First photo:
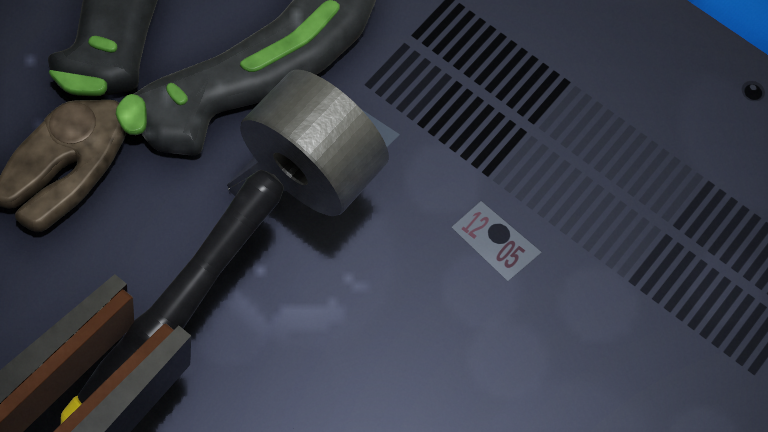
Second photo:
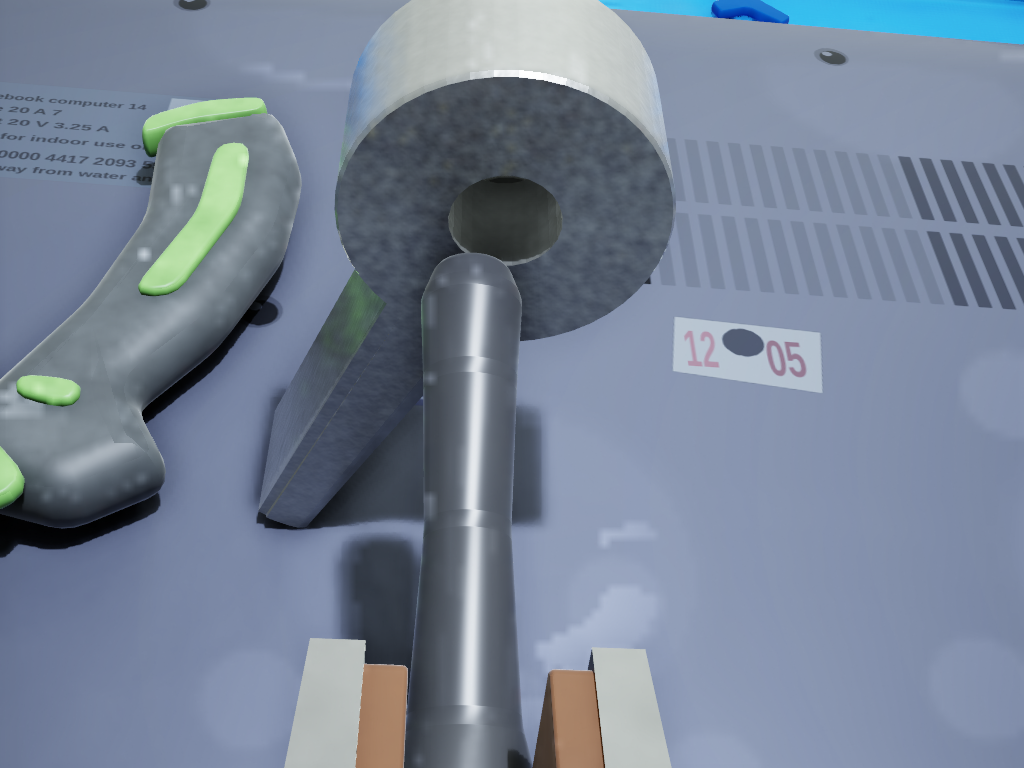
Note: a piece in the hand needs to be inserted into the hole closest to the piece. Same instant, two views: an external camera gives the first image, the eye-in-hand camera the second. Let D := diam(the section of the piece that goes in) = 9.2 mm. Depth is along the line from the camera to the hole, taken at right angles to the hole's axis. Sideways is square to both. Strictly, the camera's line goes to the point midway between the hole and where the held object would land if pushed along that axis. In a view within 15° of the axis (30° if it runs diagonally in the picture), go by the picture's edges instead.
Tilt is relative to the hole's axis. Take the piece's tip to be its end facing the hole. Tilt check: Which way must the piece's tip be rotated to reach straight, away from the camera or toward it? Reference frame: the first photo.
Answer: The tip must be rotated 16.1° away from the camera.
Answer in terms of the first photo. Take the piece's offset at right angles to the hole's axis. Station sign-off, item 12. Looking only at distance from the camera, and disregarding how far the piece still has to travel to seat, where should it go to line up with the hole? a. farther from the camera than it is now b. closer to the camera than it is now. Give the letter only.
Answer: b
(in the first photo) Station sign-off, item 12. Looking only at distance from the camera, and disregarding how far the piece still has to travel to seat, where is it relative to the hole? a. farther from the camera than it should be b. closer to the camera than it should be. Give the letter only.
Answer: a
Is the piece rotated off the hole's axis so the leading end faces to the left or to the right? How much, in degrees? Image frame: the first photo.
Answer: left, 6.2 deg
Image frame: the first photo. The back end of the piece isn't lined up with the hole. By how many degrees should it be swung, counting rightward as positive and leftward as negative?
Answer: -6.2°
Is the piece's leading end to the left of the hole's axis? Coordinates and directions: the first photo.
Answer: yes
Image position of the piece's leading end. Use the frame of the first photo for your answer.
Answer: [274, 174]
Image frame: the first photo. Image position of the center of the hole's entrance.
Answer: [290, 169]
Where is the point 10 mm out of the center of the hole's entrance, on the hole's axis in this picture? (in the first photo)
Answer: [262, 198]
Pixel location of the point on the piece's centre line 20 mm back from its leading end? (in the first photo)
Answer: [223, 242]
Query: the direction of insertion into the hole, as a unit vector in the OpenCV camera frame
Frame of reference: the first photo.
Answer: [0.63, -0.71, 0.32]
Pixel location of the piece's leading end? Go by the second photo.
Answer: [472, 263]
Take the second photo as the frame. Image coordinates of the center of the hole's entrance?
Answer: [505, 222]
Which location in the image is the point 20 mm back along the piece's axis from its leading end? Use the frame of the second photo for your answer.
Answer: [468, 460]
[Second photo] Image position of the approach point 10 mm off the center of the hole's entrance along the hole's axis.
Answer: [506, 294]
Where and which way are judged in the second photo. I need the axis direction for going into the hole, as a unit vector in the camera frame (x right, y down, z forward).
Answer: [-0.01, -0.72, 0.69]
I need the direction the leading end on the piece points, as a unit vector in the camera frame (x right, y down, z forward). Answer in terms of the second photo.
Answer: [0.00, -0.90, 0.44]
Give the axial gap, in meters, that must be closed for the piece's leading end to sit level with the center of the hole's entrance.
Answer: 0.003 m
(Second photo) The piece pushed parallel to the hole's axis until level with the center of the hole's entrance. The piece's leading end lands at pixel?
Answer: [472, 245]
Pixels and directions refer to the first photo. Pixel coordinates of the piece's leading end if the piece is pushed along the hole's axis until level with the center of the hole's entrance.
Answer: [281, 167]
